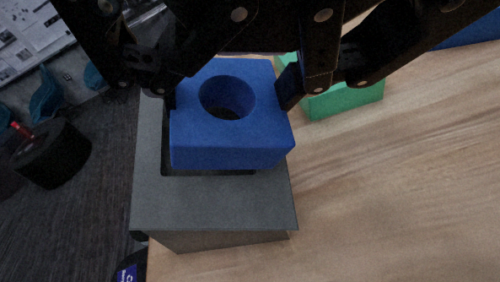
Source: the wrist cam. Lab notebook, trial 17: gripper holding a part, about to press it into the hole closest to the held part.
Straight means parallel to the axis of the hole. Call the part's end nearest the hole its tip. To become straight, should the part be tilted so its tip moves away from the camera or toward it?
It should be tilted so its tip moves away from the camera.
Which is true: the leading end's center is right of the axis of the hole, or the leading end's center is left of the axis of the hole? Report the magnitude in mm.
9.9 mm right
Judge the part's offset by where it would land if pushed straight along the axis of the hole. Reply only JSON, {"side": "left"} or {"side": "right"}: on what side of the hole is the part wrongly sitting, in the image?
{"side": "right"}
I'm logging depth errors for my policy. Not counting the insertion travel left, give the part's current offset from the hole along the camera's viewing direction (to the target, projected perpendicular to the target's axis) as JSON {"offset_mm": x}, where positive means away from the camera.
{"offset_mm": 1.8}
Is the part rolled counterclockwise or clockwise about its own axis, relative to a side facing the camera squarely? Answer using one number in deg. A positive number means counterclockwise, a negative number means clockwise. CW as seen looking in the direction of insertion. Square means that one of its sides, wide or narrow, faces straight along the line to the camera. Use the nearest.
+18
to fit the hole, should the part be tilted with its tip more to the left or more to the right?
right
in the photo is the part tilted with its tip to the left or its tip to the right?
left
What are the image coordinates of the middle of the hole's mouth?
[205, 131]
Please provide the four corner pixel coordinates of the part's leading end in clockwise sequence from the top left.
[173, 90], [256, 90], [274, 169], [170, 170]
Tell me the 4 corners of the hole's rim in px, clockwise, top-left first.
[163, 94], [246, 90], [257, 175], [159, 176]
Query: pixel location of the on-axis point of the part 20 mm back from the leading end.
[222, 111]
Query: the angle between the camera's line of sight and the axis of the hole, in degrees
22
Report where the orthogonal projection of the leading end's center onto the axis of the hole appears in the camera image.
[206, 126]
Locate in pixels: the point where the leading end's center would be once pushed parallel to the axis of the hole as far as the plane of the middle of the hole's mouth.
[217, 130]
